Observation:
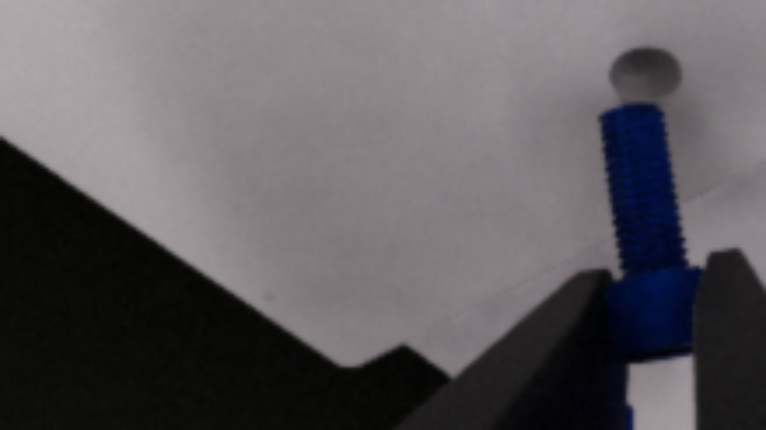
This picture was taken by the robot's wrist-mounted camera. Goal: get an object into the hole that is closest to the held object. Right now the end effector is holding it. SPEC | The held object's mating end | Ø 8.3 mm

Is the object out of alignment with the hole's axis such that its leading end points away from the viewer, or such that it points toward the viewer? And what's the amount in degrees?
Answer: Toward, 27°
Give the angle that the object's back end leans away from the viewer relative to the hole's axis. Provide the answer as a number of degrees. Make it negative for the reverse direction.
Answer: 27
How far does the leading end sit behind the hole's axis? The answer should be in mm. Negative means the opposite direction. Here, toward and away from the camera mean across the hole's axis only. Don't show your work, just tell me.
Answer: 0.2
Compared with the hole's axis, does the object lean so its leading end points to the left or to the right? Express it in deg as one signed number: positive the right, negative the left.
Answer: -7
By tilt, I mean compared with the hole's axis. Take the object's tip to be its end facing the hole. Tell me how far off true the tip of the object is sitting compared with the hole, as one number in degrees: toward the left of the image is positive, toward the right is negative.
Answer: 7°
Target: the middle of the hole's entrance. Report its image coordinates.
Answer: (645,76)
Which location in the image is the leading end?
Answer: (631,114)
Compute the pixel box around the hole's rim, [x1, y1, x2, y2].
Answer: [610, 49, 681, 102]
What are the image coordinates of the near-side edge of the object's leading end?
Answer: (632,103)
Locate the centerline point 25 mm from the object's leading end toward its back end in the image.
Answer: (664,324)
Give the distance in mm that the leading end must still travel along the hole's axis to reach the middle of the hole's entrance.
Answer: 6.6 mm
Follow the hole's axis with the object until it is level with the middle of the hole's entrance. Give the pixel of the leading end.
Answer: (630,78)
